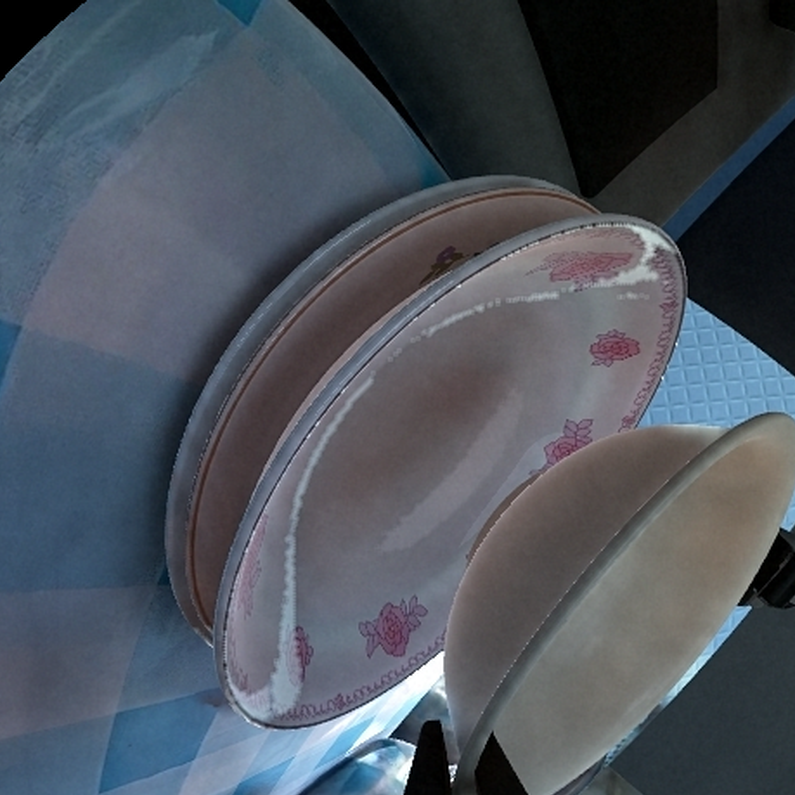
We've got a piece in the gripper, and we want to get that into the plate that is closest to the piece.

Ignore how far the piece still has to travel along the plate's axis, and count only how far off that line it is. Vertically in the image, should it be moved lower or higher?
Lower
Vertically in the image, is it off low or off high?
High
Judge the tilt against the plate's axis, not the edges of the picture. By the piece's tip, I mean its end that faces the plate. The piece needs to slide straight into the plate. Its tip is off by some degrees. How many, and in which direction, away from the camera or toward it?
19 degrees, away from the camera.
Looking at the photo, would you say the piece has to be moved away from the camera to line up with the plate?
Yes
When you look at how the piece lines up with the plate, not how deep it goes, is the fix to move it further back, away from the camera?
Yes
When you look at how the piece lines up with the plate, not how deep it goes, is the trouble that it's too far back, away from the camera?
No
